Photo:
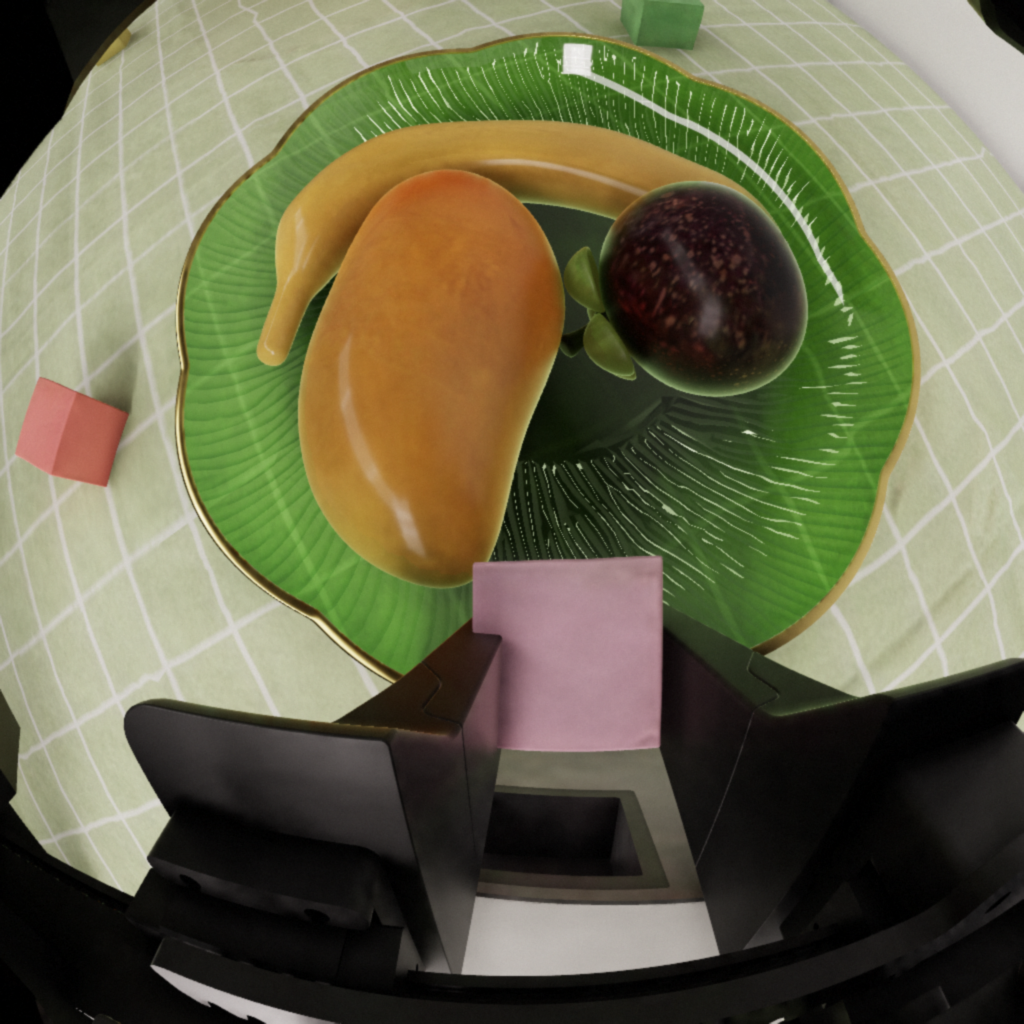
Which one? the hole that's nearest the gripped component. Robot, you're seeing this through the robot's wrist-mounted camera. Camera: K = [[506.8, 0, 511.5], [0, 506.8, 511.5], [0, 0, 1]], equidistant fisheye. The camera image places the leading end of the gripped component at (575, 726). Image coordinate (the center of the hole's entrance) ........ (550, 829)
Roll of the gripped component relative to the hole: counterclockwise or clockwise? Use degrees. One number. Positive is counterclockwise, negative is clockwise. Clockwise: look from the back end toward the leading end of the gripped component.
-9
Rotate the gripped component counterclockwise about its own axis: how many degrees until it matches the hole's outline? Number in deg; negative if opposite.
9
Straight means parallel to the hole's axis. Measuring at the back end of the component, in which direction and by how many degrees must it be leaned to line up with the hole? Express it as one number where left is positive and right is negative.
-6°
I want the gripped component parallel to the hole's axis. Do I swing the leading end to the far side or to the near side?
far side
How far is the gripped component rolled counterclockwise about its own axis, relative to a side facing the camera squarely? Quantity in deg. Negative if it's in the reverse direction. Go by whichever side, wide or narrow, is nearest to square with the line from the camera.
-6
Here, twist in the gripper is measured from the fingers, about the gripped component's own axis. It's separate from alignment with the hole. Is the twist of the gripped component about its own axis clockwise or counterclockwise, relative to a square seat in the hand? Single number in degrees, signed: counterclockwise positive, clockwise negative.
-12
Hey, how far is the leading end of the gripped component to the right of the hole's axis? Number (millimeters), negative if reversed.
2.8
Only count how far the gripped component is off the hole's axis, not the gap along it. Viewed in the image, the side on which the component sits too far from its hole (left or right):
Right
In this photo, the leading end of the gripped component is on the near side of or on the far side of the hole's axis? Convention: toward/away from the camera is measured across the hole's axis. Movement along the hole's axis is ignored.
far side
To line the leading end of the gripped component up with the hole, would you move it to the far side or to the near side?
near side
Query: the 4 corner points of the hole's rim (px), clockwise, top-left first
(479, 788), (620, 797), (644, 876), (454, 864)
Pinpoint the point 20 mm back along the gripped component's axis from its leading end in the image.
(574, 631)
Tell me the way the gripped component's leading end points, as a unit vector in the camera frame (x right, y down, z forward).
[0.02, 0.99, -0.15]
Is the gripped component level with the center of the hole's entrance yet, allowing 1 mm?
no
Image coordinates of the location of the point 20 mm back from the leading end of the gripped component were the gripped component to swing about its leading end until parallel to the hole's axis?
(584, 632)
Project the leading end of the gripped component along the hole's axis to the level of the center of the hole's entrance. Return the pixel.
(564, 825)
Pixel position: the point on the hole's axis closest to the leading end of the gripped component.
(561, 729)
